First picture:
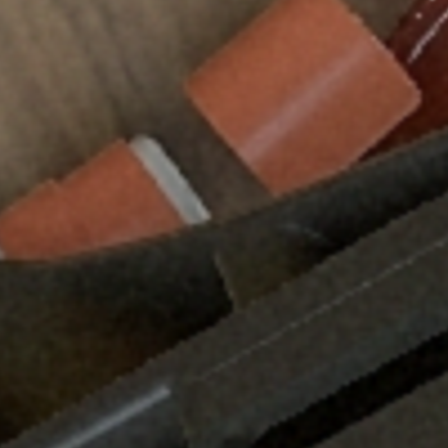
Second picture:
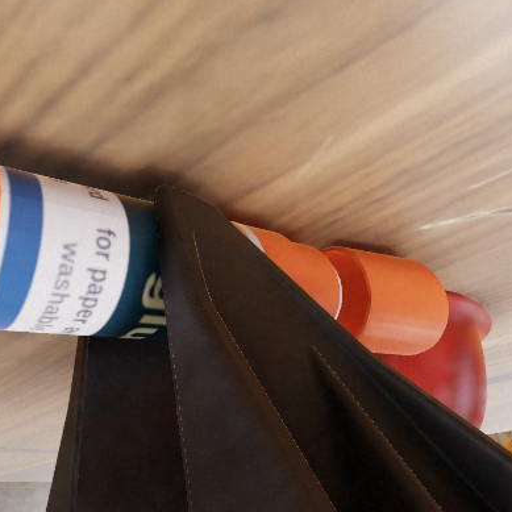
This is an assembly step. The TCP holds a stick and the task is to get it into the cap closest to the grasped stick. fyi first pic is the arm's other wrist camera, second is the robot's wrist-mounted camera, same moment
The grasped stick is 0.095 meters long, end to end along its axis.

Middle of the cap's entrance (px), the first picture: (237, 147)
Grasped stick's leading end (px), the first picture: (184, 186)
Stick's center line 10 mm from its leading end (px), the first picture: (131, 225)
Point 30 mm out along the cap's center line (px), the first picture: (92, 273)
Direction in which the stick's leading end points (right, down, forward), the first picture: [0.81, -0.57, 0.11]
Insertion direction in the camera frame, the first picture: [0.75, -0.66, -0.05]
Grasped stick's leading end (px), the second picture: (307, 294)
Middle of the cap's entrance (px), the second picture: (331, 296)
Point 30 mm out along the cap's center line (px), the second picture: (230, 283)
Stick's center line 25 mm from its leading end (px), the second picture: (231, 282)
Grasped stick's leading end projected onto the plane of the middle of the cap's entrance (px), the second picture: (339, 298)
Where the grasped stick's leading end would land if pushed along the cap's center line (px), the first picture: (233, 144)
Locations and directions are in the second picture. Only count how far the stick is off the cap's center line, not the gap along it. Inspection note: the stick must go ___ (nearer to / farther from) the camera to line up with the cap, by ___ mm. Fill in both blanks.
Farther from, 2.7 mm
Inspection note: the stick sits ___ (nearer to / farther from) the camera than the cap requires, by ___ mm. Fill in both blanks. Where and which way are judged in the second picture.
Nearer to, 2.7 mm
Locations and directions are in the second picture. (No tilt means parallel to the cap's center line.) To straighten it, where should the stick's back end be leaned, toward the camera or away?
It should be leaned away from the camera.
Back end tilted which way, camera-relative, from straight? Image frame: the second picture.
Toward the camera.
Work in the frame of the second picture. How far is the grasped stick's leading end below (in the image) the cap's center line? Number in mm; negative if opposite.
0.2
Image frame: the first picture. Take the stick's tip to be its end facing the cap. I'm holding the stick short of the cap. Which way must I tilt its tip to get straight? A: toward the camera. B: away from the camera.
A
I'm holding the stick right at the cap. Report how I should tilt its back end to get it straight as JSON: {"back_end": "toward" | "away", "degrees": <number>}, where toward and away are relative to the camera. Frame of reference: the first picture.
{"back_end": "away", "degrees": 10}
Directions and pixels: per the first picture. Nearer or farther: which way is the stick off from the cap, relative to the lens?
Nearer
